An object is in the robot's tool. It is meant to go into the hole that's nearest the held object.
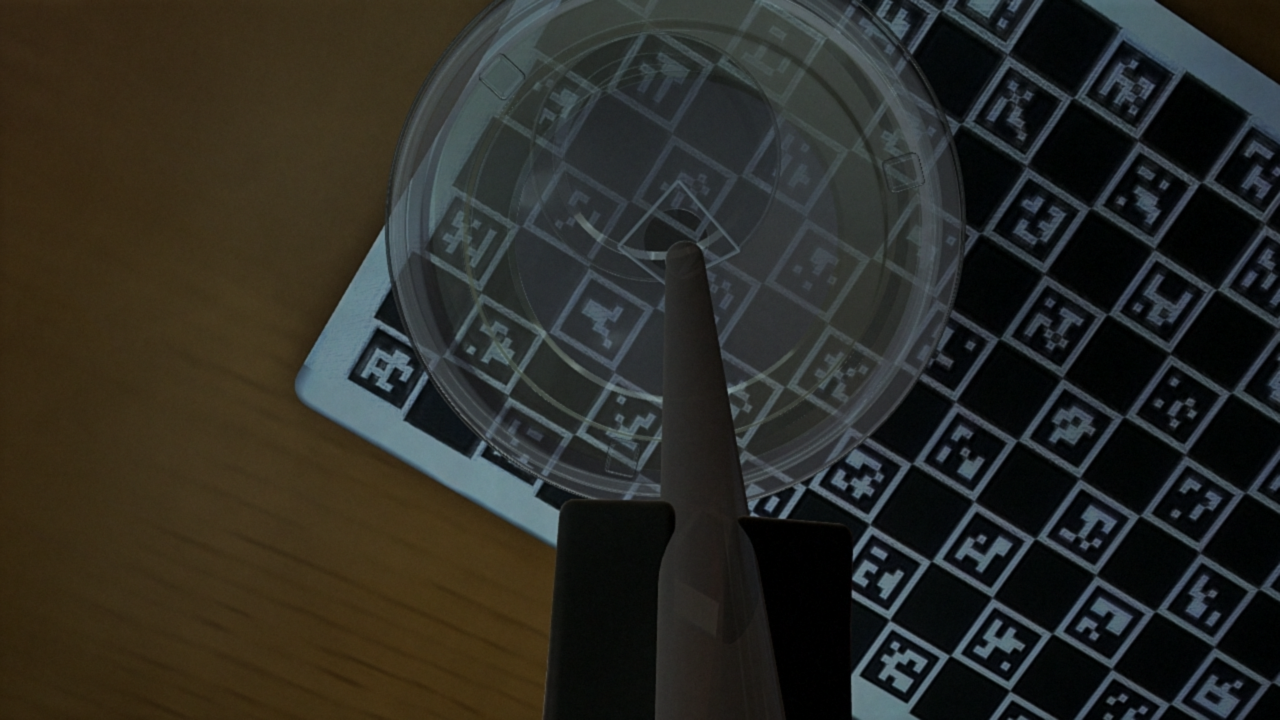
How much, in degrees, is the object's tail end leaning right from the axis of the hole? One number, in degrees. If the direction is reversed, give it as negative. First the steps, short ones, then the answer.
Leading end at [684, 260]
50 mm back along its center line: [688, 311]
If it were straight, that would be at [693, 341]
The difference has a component of 5.1 px left
At about 8.3 px/mm, that's 5.1 / 8.3 = 0.6 mm
Its tail end leans asin(0.6 / 50) = 1° that way, so its leading end points right
Final answer: -1

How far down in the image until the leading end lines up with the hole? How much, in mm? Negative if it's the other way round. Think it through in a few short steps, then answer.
Leading end at [684, 260], hole at [682, 235]
Gap along the axis ≈ 31.6 mm
Pushed straight in, it lands at [681, 224]
Its miss has a component of 11.1 px up in the image
Scale that way ≈ 5.71 px/mm
Offset = 11.1 / 5.71 = 1.9 mm
Final answer: 1.9

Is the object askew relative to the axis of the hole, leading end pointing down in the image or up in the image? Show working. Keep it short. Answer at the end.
Leading end at [684, 260]
50 mm back along its center line: [688, 311]
If it were straight, that would be at [693, 341]
The difference has a component of 28.9 px up in the image
At about 8.06 px/mm, that's 28.9 / 8.06 = 3.6 mm
Its tail end leans asin(3.6 / 50) = 4° that way, so its leading end points down in the image
Final answer: Down

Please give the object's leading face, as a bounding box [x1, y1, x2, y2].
[665, 240, 704, 279]

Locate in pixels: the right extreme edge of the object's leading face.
[704, 260]

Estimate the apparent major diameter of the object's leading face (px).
40

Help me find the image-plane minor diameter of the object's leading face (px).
39

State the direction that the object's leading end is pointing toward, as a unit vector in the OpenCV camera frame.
[0.02, -0.19, 0.98]

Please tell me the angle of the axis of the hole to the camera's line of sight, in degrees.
10

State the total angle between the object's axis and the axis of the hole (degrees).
4
